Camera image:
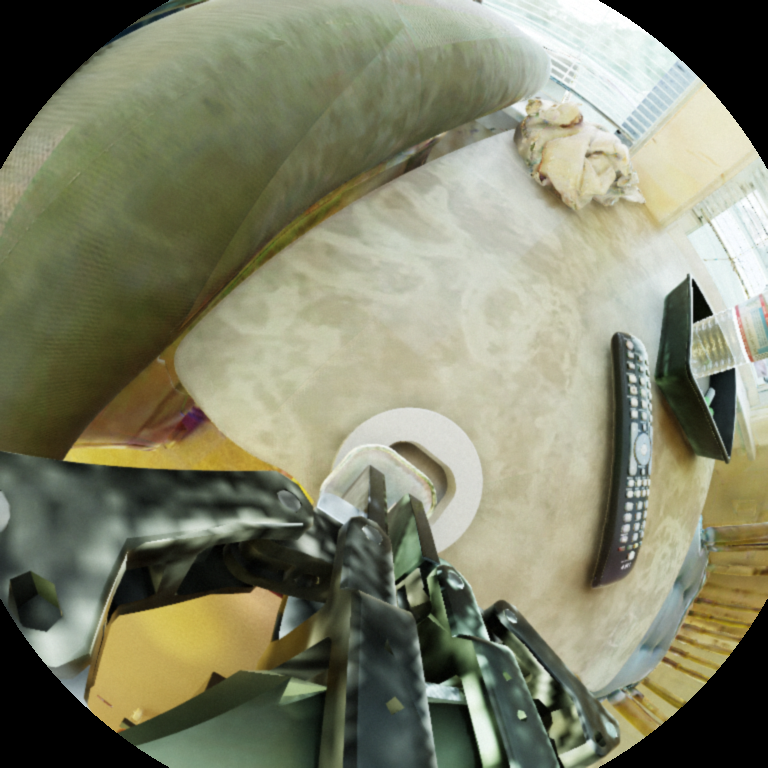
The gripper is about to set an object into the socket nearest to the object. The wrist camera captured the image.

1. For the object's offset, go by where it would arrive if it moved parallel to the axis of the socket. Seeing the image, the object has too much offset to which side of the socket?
The left
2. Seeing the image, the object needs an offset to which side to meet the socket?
The right
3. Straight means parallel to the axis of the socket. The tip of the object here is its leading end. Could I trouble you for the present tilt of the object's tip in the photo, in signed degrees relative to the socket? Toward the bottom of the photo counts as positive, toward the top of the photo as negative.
-13.3°
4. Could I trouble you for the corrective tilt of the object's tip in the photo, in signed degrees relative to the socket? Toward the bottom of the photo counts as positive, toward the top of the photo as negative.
+13.3°
